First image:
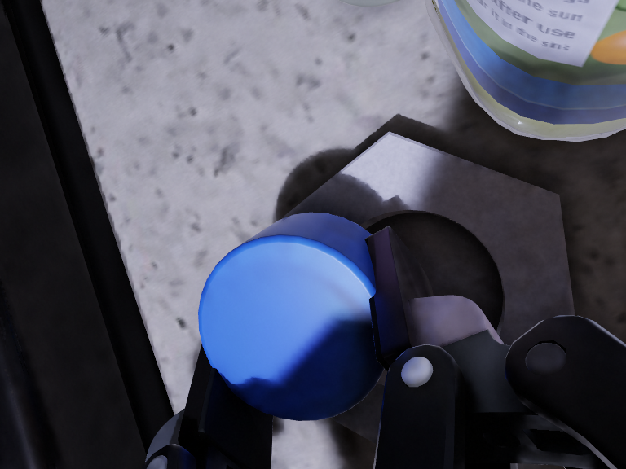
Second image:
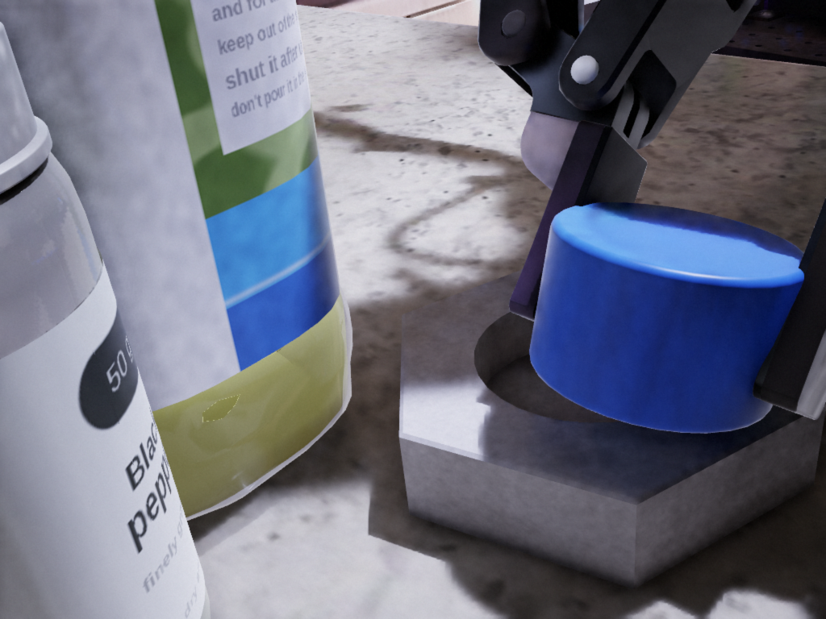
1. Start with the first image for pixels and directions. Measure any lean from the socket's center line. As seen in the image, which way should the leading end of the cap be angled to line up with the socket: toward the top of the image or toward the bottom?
bottom

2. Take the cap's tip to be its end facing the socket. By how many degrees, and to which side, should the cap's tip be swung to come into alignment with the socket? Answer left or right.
3 degrees, right

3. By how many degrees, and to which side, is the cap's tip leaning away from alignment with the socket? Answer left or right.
3 degrees, left

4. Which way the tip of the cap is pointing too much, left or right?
It points too much to the left.

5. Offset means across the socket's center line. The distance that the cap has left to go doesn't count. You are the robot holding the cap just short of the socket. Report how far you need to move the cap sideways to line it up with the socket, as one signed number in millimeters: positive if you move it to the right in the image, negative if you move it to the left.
+21.7 mm

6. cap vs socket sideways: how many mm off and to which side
21.7 mm, left

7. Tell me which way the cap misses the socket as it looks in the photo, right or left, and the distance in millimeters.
Left, 21.7 millimeters

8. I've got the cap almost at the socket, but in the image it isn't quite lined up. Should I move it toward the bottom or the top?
bottom

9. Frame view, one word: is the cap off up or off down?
up

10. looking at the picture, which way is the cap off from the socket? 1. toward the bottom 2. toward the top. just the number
2
